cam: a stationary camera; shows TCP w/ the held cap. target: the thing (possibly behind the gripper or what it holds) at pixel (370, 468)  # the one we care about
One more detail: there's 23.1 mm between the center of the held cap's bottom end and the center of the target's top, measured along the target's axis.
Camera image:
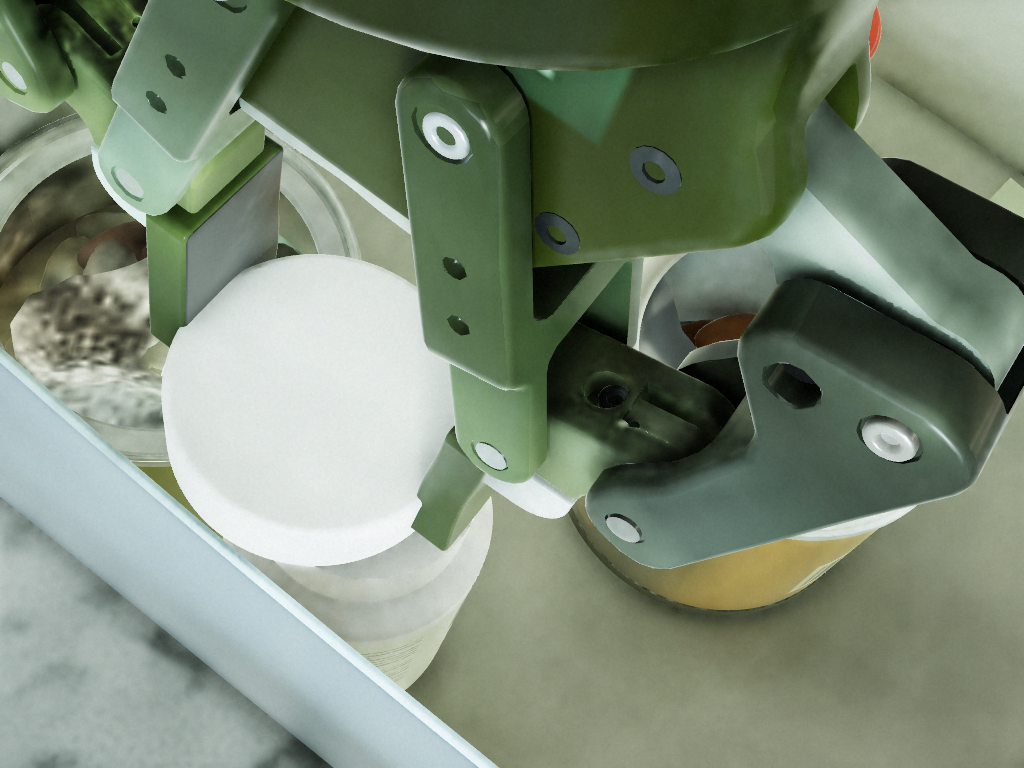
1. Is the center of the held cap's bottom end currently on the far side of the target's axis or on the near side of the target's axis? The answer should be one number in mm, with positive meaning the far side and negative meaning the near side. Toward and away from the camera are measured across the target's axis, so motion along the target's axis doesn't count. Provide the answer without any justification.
-4
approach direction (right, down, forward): [-0.18, 0.42, 0.89]
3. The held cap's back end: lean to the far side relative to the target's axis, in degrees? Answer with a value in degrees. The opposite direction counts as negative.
-0.7
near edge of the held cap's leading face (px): (287, 565)
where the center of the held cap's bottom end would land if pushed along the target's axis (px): (309, 476)
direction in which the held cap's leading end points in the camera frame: [-0.18, 0.40, 0.90]
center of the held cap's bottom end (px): (316, 425)
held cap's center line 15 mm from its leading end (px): (321, 388)
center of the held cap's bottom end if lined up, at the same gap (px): (383, 417)
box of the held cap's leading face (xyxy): [165, 297, 460, 565]
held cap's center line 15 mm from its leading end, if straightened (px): (322, 387)
